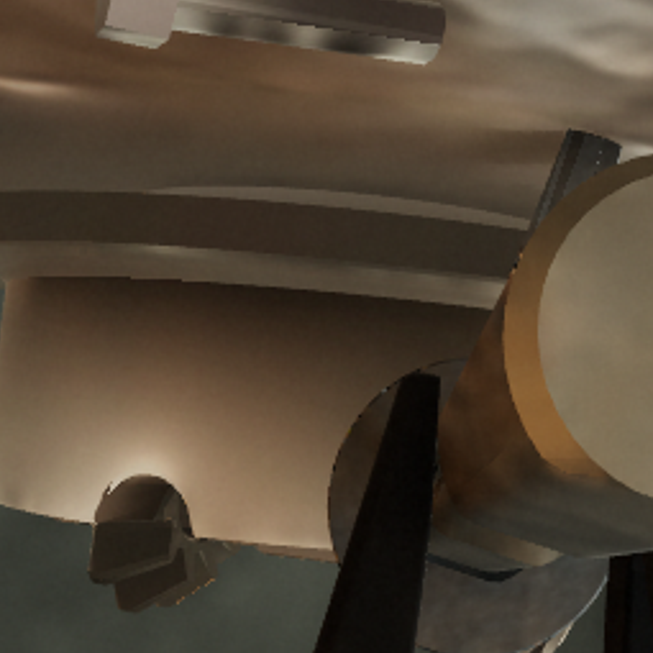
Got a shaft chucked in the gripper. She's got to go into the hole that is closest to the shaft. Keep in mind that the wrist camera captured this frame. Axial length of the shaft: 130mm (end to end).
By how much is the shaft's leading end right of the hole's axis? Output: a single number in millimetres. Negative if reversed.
-0.4
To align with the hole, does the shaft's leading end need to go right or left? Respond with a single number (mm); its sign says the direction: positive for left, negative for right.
-0.4
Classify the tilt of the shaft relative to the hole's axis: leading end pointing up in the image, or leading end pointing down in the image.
Down
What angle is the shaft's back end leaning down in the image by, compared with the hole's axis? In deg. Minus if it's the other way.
-7
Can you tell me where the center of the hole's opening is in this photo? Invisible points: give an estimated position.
(475, 506)
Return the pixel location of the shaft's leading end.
(471, 505)
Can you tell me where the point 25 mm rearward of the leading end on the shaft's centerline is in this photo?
(489, 492)
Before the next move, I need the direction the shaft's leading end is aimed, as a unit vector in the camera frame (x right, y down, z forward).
[-0.13, 0.23, 0.96]
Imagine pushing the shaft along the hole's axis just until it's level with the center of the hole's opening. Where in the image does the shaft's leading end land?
(472, 504)
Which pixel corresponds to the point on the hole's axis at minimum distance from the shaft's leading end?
(474, 507)
